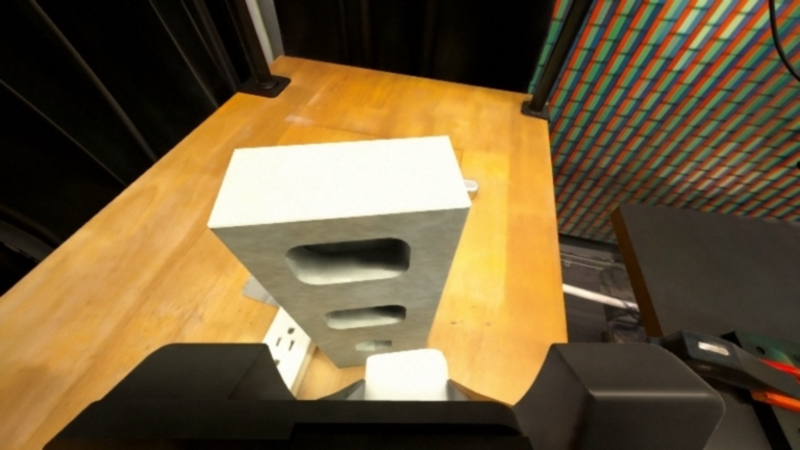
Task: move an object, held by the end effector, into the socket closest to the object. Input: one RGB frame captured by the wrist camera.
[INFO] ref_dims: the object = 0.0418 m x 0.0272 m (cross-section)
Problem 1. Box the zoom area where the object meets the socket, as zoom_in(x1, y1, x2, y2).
zoom_in(250, 210, 490, 450)
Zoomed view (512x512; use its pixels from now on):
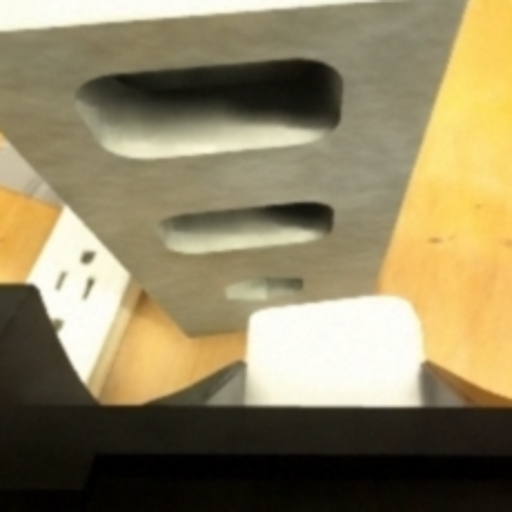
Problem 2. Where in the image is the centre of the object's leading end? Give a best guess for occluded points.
(335, 322)
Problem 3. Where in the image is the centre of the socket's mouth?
(247, 229)
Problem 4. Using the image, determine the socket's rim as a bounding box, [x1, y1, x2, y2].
[154, 202, 333, 252]
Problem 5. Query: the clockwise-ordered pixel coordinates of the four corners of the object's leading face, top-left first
(239, 311), (404, 291), (425, 333), (276, 349)
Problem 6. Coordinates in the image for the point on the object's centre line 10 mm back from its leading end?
(335, 365)
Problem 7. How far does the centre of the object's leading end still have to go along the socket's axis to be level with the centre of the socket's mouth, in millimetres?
25 mm
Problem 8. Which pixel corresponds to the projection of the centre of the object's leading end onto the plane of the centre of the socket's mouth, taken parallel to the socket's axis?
(324, 225)
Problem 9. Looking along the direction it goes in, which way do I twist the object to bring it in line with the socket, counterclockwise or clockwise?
Twist it 17° clockwise.
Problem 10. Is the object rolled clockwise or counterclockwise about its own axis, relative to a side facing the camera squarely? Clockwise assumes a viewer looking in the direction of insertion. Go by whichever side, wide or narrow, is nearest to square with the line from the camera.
Counterclockwise
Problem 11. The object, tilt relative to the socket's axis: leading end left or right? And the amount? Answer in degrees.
7° right
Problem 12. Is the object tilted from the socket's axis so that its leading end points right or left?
Right
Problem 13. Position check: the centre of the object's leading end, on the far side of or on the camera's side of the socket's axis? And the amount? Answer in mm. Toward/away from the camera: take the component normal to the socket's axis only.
4 mm to the far side
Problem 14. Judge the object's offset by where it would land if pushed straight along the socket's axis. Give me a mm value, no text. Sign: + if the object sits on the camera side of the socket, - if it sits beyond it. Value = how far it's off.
-4
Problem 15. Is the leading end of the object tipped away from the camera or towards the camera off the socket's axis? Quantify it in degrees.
10° away
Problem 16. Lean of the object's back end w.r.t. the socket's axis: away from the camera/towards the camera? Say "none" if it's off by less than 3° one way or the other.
Towards
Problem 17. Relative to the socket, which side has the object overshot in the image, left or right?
Right
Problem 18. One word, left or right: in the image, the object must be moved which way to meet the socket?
left
